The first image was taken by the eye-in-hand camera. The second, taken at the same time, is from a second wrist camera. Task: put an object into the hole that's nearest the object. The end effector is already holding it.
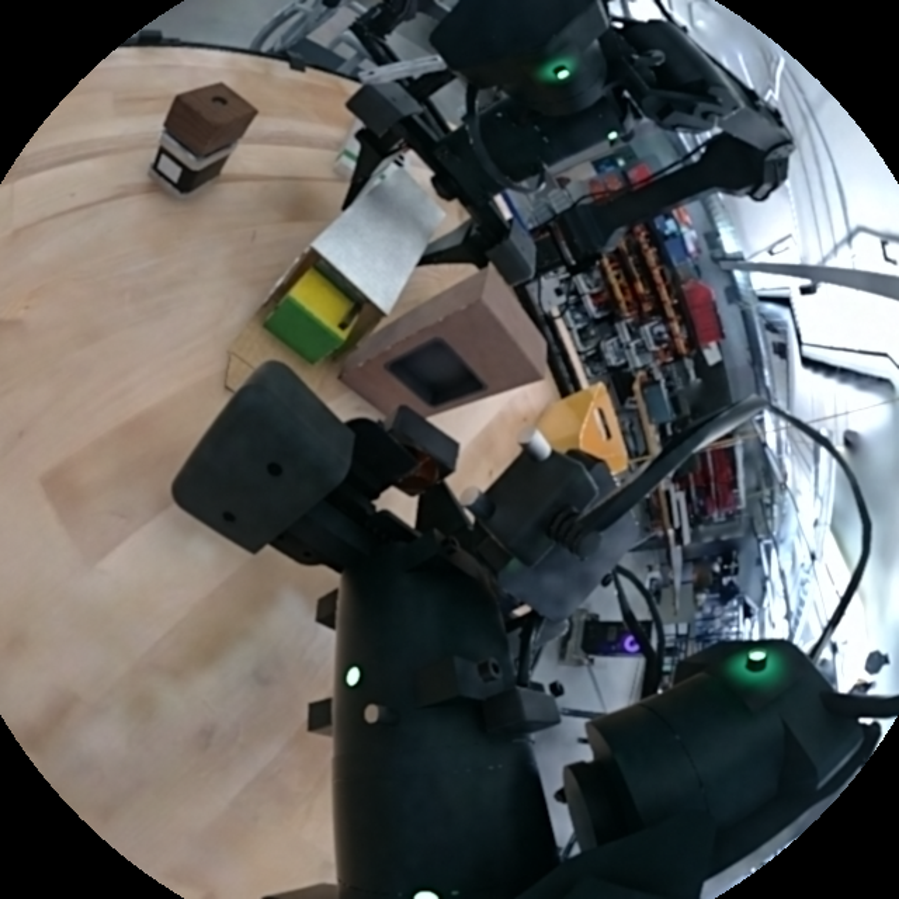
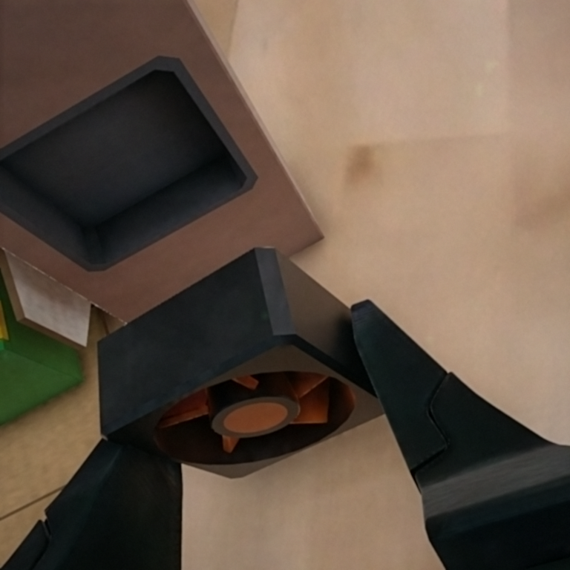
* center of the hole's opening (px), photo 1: [435, 376]
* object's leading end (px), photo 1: [412, 441]
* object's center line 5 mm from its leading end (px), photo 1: [410, 447]
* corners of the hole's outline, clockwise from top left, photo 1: [385, 366], [438, 339], [485, 387], [432, 406]
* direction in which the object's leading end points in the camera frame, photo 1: [0.16, -0.73, 0.67]
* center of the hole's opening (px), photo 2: [126, 181]
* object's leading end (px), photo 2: [239, 333]
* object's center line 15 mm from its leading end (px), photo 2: [252, 399]
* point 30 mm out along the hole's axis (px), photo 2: [167, 295]
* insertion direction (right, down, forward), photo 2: [-0.37, -0.80, 0.46]
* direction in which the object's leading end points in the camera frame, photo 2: [-0.20, -0.79, 0.58]
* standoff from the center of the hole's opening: 38.1 mm
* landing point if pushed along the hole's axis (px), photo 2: [183, 194]
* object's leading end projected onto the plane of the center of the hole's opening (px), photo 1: [427, 390]

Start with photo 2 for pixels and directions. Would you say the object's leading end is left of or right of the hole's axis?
right

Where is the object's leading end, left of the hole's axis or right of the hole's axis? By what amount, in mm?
10.7 mm right

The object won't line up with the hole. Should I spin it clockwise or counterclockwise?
Spin it 13° clockwise.

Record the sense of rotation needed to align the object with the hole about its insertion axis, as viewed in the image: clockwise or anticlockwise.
clockwise

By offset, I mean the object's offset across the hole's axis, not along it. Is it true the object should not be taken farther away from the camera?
Yes

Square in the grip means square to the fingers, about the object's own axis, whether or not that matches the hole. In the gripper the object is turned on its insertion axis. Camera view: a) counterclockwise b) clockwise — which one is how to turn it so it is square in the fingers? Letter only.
b

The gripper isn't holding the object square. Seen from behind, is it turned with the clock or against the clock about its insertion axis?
It's turned against the clock.

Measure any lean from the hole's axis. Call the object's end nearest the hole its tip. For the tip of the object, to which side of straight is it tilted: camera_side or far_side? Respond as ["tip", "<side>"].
["tip", "far_side"]

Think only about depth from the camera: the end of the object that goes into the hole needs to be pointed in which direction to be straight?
Toward the camera

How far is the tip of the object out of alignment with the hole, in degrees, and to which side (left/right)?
10 degrees, right

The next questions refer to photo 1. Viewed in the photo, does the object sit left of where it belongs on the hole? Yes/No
Yes

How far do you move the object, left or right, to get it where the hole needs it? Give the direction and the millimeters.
2.0 mm right
